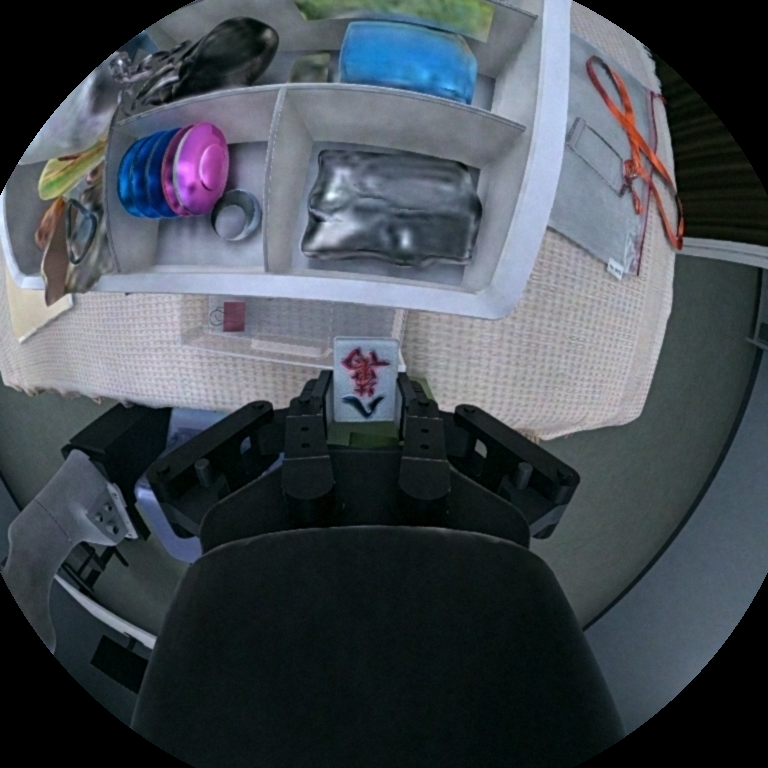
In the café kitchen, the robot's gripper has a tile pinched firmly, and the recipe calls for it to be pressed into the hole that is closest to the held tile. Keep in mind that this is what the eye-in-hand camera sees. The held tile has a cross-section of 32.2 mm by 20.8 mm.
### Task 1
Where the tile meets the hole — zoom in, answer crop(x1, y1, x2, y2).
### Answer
crop(260, 280, 460, 480)
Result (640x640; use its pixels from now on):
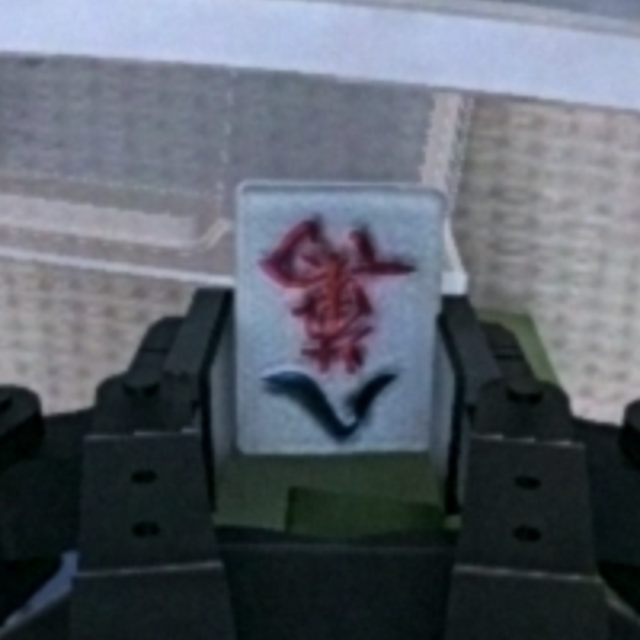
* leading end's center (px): (330, 436)
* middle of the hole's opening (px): (369, 525)
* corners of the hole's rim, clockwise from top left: (289, 485), (449, 506), (458, 569), (280, 546)
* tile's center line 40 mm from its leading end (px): (335, 198)
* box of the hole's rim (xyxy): [280, 485, 458, 569]
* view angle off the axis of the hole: 56 degrees
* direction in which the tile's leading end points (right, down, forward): [-0.03, 0.98, 0.19]
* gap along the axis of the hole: 24.1 mm
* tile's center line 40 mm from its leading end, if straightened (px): (366, 208)
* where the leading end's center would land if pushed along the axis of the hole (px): (313, 550)
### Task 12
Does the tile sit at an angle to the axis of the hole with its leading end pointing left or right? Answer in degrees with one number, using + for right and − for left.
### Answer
+8
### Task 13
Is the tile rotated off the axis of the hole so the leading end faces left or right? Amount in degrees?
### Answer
right, 8 degrees
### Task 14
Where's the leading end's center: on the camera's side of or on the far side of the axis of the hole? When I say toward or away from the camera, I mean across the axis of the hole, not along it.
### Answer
camera's side
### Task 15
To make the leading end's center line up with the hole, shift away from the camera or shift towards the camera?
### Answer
away
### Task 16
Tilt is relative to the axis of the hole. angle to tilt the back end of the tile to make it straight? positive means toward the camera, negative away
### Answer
+11°
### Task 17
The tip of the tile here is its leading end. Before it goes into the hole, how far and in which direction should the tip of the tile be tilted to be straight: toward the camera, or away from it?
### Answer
11° away from the camera
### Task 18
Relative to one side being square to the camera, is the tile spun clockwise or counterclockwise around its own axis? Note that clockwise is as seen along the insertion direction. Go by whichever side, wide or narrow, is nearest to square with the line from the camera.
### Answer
counterclockwise
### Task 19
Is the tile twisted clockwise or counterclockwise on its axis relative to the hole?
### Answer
counterclockwise
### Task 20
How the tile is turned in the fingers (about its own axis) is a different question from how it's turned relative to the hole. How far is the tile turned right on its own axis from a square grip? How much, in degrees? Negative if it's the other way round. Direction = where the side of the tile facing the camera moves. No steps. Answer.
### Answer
+6
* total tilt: 14 degrees
